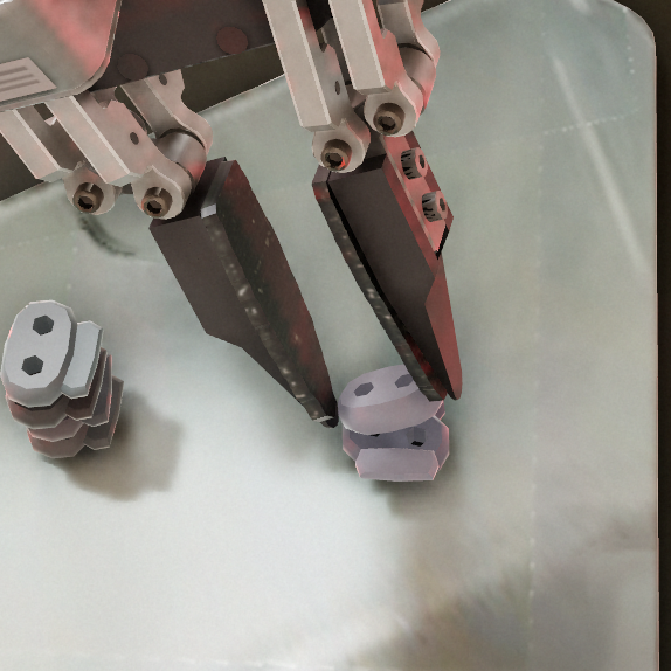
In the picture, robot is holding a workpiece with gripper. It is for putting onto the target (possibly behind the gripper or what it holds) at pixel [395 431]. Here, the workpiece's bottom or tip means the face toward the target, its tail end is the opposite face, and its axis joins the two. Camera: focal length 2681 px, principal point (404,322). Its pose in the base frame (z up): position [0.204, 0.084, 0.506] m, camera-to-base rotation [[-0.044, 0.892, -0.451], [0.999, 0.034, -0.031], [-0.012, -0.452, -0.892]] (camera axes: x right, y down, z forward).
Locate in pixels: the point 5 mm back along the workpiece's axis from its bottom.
(388,393)
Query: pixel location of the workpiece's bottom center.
(398,412)
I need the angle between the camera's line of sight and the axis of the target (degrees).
25
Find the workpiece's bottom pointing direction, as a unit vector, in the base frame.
[0.44, 0.40, -0.81]
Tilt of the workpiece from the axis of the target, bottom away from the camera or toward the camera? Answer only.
Toward
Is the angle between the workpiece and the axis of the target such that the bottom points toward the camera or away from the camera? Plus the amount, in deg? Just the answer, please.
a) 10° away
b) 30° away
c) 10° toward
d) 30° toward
d
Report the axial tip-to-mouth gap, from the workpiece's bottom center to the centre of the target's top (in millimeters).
8.4
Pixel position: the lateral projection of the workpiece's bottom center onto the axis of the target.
(394,413)
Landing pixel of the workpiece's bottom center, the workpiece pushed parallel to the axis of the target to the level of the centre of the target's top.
(398,429)
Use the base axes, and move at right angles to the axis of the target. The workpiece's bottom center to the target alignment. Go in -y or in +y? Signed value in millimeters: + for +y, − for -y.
-0.7
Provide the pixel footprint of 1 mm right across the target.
5.0
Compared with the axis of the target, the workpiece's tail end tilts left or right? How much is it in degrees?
21° left
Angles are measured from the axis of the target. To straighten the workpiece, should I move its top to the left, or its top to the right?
Top to the right
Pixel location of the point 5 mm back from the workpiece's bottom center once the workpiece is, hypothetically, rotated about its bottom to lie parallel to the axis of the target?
(398,401)
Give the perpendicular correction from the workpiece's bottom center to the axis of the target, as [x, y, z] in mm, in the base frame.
[0.3, -0.7, 0.0]
